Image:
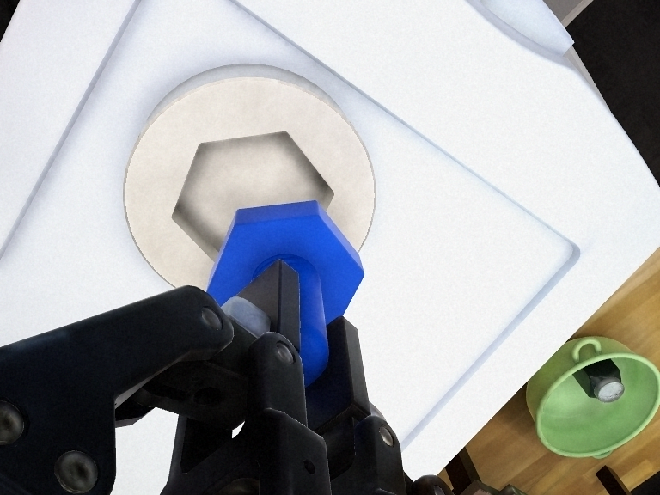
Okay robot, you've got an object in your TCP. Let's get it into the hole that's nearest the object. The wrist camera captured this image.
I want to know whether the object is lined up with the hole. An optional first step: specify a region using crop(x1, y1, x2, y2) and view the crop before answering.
crop(80, 90, 440, 450)
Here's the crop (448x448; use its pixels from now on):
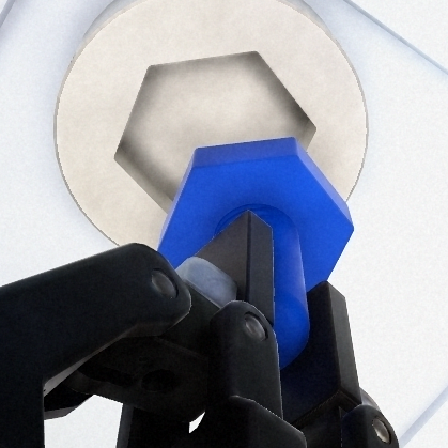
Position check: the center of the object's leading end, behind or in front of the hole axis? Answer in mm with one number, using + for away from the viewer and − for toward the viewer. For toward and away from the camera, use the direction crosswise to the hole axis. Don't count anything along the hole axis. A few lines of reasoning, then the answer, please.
Leading end at x=255, y=217, hole at x=216, y=143
Gap along the axis ≈ 16.4 mm
Pushed straight in, it lands at x=250, y=190
Its miss has a component of 51.5 px away from the viewer
Scale that way ≈ 3.1 px/mm
Offset = 51.5 / 3.1 = 16.6 mm
=> 16.6
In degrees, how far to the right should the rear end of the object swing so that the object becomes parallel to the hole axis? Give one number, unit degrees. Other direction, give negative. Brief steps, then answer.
Leading end at x=255, y=217
10 mm back along its center line: x=255, y=234
If it were straight, that would be at x=258, y=235
The difference has a component of 2.7 px to the left
At about 3.76 px/mm, that's 2.7 / 3.76 = 0.7 mm
Its rear end leans asin(0.7 / 10) = 4° that way, so its leading end points to the right
=> 4
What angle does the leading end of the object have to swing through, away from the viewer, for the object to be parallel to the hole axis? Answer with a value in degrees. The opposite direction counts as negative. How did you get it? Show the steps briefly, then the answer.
Leading end at x=255, y=217
10 mm back along its center line: x=255, y=234
If it were straight, that would be at x=258, y=235
The difference has a component of 1.1 px toward the viewer
At about 3.24 px/mm, that's 1.1 / 3.24 = 0.3 mm
Its rear end leans asin(0.3 / 10) = 2° that way, so its leading end points away from the viewer
=> -2
